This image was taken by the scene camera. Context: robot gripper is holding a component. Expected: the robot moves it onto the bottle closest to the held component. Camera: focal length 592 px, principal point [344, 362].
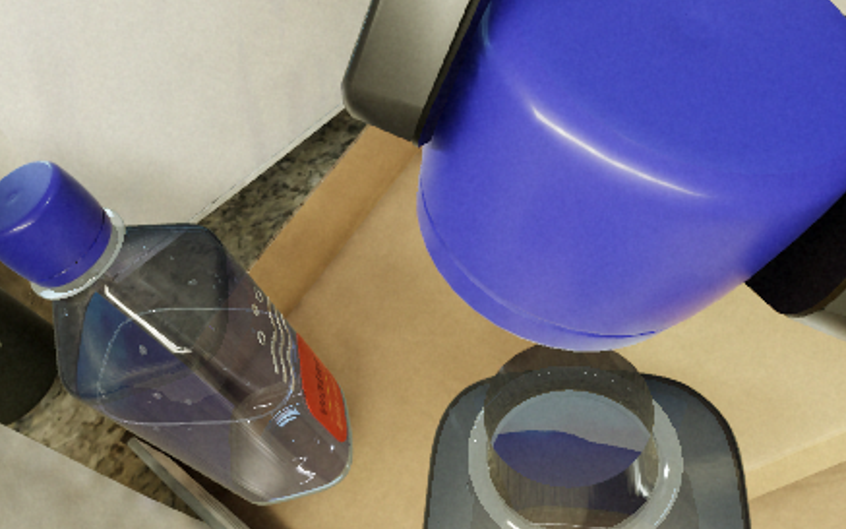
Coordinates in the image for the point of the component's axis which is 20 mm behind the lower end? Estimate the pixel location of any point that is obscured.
[677, 51]

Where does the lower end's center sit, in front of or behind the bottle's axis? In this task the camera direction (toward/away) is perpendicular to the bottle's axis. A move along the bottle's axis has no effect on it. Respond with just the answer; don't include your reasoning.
behind

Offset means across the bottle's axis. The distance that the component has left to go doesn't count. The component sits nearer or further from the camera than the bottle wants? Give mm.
Further, 5.9 mm.

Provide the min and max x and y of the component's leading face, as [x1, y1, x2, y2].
[413, 116, 694, 356]

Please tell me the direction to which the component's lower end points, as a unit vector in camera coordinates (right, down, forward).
[-0.11, 0.40, 0.91]

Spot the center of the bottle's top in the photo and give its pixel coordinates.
[564, 408]

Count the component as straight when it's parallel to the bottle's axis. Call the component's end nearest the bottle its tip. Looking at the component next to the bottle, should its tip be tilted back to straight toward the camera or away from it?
Its tip should be tilted back toward the camera.

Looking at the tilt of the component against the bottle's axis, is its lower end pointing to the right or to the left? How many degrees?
left, 26°

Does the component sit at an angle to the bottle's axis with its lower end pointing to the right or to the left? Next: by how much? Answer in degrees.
left, 26°

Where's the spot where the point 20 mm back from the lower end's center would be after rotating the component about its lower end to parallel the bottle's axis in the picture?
[542, 44]

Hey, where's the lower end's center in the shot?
[555, 224]
